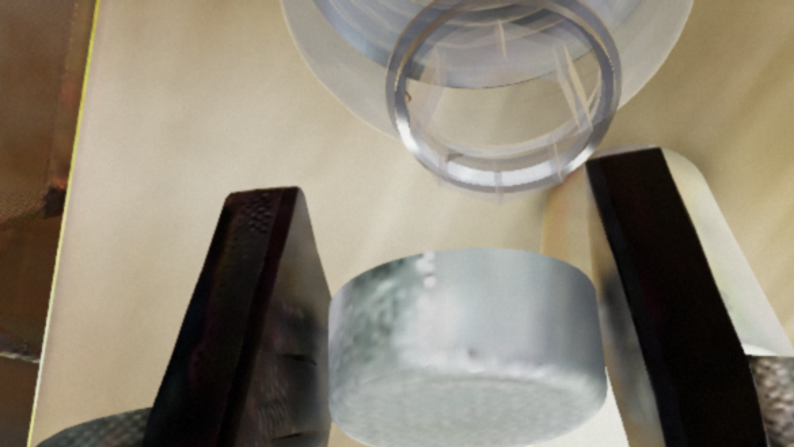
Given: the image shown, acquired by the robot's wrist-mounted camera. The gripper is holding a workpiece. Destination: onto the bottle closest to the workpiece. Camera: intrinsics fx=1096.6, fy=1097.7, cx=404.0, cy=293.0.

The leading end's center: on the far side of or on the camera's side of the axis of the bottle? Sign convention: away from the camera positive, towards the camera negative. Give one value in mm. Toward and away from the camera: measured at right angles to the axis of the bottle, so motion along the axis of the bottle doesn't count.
-2
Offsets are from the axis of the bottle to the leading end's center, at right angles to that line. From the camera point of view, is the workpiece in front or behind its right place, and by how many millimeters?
In front, 2 mm
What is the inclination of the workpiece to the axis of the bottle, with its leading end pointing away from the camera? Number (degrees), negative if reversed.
-23
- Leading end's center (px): (462, 309)
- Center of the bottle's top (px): (501, 133)
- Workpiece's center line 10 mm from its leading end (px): (470, 408)
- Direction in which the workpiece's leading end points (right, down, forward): [-0.06, -0.91, 0.41]
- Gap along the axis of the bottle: 31 mm
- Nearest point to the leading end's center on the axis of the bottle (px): (521, 319)
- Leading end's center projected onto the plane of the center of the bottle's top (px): (453, 123)
